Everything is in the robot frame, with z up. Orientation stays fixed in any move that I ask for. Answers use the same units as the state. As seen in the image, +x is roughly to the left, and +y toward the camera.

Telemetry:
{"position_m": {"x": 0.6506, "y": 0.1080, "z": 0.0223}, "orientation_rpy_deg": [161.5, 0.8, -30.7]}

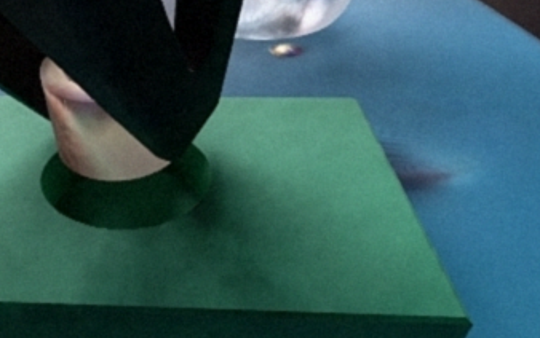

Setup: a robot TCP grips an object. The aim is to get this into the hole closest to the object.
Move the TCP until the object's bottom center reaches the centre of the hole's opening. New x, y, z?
{"x": 0.6488, "y": 0.1160, "z": 0.0212}
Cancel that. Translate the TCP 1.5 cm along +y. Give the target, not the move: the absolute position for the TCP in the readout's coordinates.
{"x": 0.6506, "y": 0.1230, "z": 0.0223}
